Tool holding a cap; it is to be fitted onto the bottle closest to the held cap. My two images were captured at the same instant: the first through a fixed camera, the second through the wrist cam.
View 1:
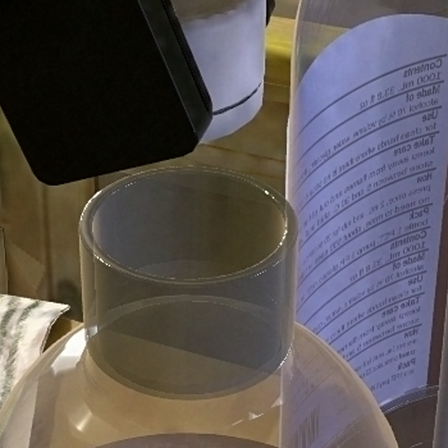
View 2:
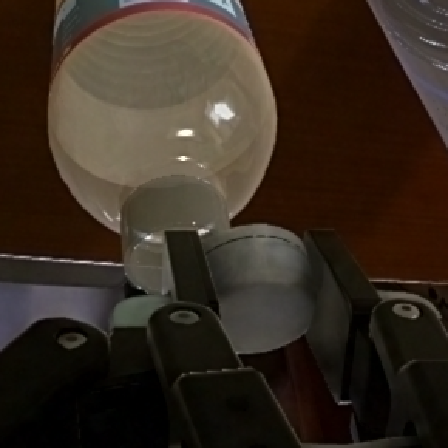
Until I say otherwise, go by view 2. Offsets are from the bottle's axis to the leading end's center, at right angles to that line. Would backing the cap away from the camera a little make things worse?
No
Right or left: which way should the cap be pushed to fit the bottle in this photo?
It should be pushed to the left.
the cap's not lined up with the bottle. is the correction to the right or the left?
to the left
